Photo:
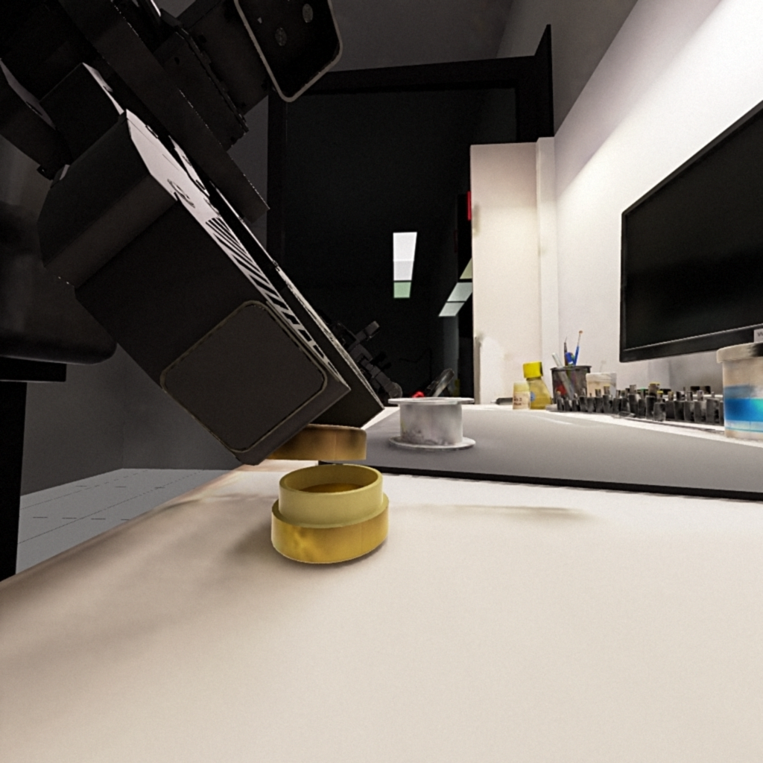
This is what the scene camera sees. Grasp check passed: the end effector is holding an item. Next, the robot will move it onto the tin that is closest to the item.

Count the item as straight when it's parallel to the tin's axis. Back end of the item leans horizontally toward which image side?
Right
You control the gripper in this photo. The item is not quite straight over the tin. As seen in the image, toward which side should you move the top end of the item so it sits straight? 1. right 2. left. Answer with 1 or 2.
2
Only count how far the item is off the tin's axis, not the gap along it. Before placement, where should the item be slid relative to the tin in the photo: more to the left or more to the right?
It should be slid more to the right.
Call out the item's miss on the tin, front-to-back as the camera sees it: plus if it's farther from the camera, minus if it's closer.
+2.0 mm
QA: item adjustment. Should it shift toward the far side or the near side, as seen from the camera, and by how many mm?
Near side, 2.0 mm
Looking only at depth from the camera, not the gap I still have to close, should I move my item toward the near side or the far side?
Toward the near side.
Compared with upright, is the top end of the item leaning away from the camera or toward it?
away
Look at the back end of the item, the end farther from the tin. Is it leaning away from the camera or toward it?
Away
